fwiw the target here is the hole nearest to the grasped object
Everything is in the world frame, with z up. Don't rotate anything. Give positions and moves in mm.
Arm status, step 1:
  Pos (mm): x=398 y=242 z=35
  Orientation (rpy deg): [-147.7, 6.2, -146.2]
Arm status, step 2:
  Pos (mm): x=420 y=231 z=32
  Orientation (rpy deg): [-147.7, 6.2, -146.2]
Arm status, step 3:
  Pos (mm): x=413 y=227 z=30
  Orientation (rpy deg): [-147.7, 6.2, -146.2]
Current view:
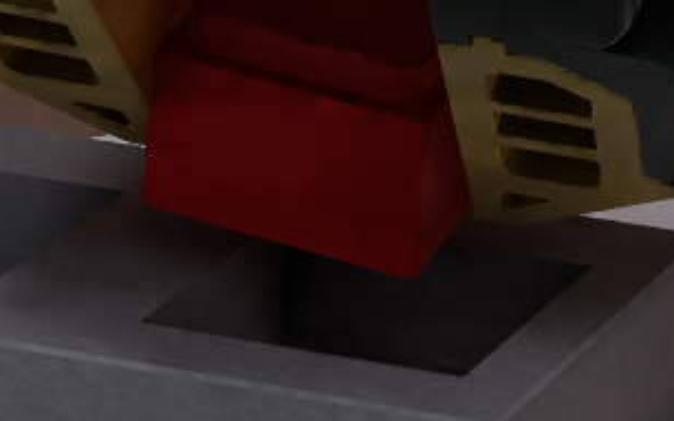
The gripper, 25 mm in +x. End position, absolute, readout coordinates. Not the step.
x=438 y=227 z=30
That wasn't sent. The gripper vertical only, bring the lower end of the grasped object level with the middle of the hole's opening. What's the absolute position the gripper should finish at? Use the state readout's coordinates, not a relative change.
x=413 y=227 z=23
